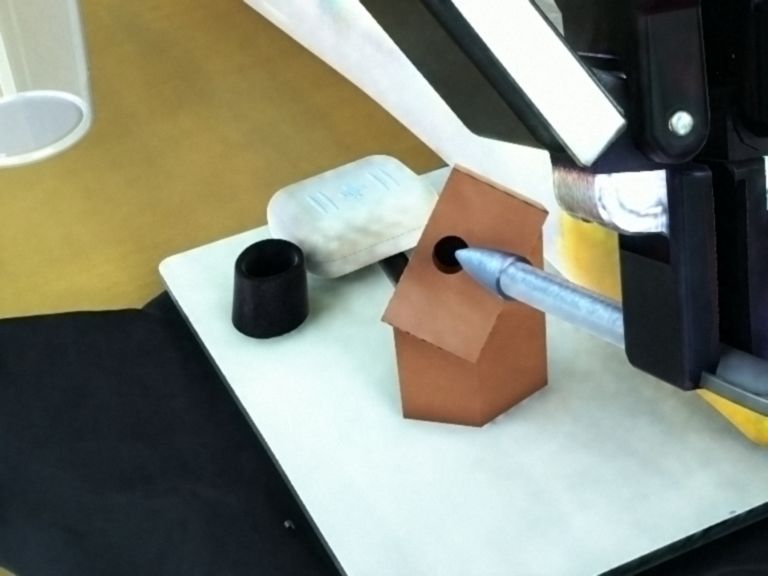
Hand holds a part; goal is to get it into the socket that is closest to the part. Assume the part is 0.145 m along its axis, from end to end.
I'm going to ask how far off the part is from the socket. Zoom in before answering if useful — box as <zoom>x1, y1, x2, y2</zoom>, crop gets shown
<zoom>390, 200, 530, 340</zoom>
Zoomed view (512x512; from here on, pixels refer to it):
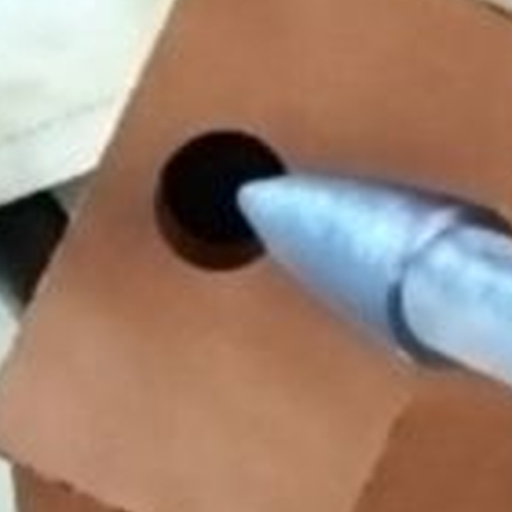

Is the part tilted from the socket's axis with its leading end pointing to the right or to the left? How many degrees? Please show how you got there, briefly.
Leading end at (250, 197)
30 mm back along its center line: (462, 288)
If it were straight, that would be at (245, 244)
The difference has a component of 218.4 px to the right
At about 16.99 px/mm, that's 218.4 / 16.99 = 12.9 mm
Its back end leans asin(12.9 / 30) = 25° that way, so its leading end points to the left
Final answer: left, 25°

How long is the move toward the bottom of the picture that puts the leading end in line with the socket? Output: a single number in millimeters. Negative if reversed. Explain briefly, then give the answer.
Leading end at (250, 197), socket at (222, 201)
Gap along the axis ≈ 1.9 mm
Pushed straight in, it lands at (251, 194)
Its miss has a component of 6.8 px toward the top of the picture
Scale that way ≈ 15.34 px/mm
Offset = 6.8 / 15.34 = 0.4 mm
Final answer: 0.4

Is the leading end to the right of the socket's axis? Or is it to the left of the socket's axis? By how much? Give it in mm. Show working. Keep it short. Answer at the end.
Leading end at (250, 197), socket at (222, 201)
Gap along the axis ≈ 1.9 mm
Pushed straight in, it lands at (251, 194)
Its miss has a component of 28.3 px to the right
Scale that way ≈ 15.42 px/mm
Offset = 28.3 / 15.42 = 1.8 mm
Final answer: right, 1.8 mm

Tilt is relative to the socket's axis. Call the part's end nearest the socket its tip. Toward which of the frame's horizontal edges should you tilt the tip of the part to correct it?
Toward the bottom edge

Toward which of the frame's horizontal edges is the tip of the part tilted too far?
Toward the top edge

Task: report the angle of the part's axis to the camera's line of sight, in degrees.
27°

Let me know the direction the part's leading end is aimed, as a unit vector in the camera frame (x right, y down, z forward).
[-0.37, -0.20, 0.91]

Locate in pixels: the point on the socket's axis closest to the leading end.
(222, 203)
